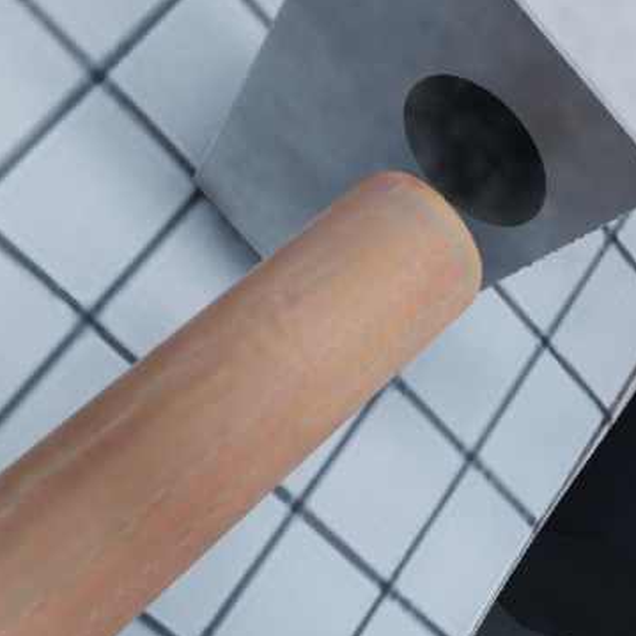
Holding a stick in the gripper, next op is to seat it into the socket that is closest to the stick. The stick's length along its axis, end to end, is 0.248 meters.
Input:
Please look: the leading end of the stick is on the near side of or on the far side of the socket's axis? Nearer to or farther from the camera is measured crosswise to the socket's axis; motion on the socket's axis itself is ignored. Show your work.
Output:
Leading end at (428, 231), socket at (471, 154)
Gap along the axis ≈ 15.3 mm
Pushed straight in, it lands at (482, 180)
Its miss has a component of 9.1 px to the far side
Scale that way ≈ 3.77 px/mm
Offset = 9.1 / 3.77 = 2.4 mm
Answer: far side

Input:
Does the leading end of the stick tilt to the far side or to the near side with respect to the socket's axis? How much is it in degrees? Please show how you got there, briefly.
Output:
Leading end at (428, 231)
50 mm back along its center line: (205, 425)
If it were straight, that would be at (215, 432)
The difference has a component of 2.9 px to the far side
At about 1.71 px/mm, that's 2.9 / 1.71 = 1.7 mm
Its back end leans asin(1.7 / 50) = 2° that way, so its leading end points to the near side
Answer: near side, 2 degrees
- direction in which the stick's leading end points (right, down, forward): [0.71, -0.62, 0.34]
